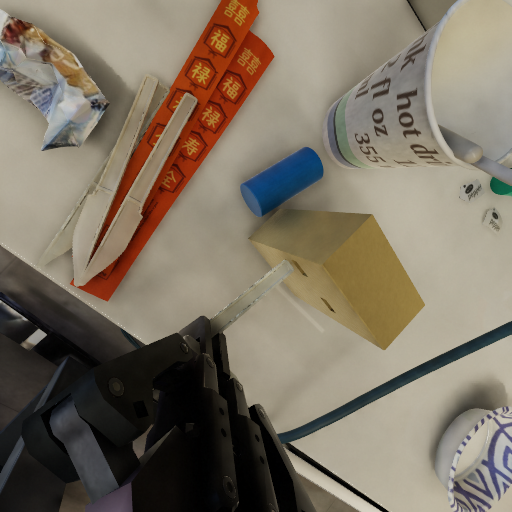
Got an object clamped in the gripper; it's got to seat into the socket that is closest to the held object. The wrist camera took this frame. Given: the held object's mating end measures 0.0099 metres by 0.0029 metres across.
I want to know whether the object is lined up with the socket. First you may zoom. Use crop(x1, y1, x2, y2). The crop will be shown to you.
crop(230, 210, 330, 310)
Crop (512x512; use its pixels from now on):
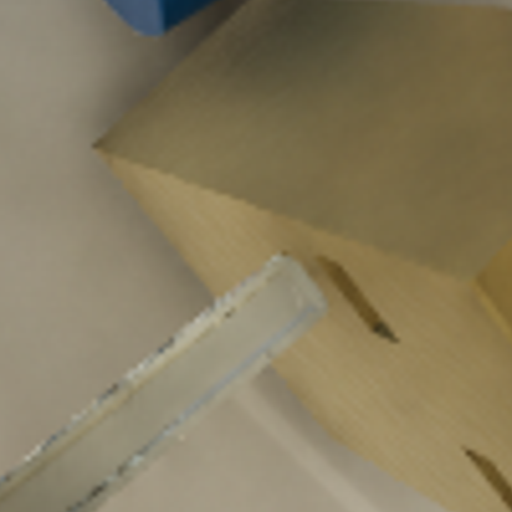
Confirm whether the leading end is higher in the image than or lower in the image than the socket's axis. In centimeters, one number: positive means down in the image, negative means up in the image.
-0.58
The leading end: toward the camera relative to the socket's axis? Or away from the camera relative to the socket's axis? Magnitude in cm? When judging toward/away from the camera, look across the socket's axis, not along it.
Hard to tell from this view: probably between 0.70 cm toward and 0.40 cm away. A closer look or another angle would help.
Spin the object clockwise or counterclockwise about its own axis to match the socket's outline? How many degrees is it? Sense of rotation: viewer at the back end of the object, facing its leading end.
Hard to tell from this view: probably between 28 degrees clockwise and 2 degrees counterclockwise. A closer look or another angle would help.
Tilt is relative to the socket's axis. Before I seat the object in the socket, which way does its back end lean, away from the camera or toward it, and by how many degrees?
Away from the camera, by 10 degrees.
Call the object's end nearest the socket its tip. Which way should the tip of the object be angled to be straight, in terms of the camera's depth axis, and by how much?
Away from the camera, 10°
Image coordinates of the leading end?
[309, 277]
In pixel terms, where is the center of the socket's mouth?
[355, 298]
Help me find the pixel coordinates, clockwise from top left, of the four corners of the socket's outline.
[309, 251], [338, 262], [402, 345], [371, 331]
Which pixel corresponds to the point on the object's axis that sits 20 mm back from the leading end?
[184, 380]
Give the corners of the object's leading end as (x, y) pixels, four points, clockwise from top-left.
[283, 247], [286, 249], [335, 308], [331, 305]
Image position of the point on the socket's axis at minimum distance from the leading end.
[344, 309]
